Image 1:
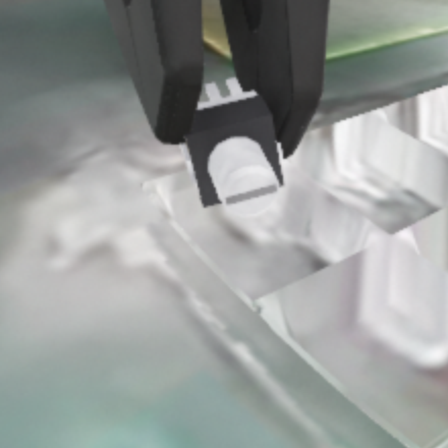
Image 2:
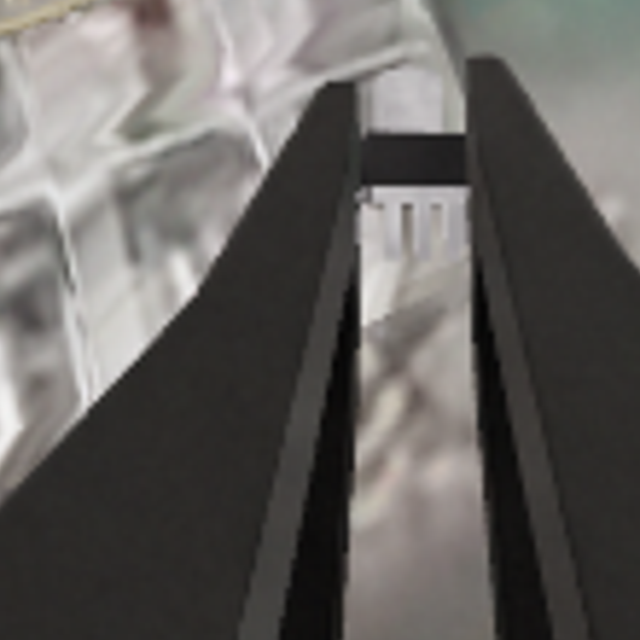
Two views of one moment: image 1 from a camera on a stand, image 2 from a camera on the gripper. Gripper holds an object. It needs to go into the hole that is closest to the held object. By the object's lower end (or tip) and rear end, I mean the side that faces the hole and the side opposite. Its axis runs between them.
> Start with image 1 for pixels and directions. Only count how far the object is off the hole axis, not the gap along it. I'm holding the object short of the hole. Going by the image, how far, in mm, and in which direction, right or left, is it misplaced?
2.5 mm, left

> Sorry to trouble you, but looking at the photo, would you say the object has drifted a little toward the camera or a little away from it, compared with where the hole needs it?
away

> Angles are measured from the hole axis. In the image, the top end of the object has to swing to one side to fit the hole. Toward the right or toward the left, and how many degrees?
Toward the right, 10°

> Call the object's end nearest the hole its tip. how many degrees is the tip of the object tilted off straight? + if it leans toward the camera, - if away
-4°
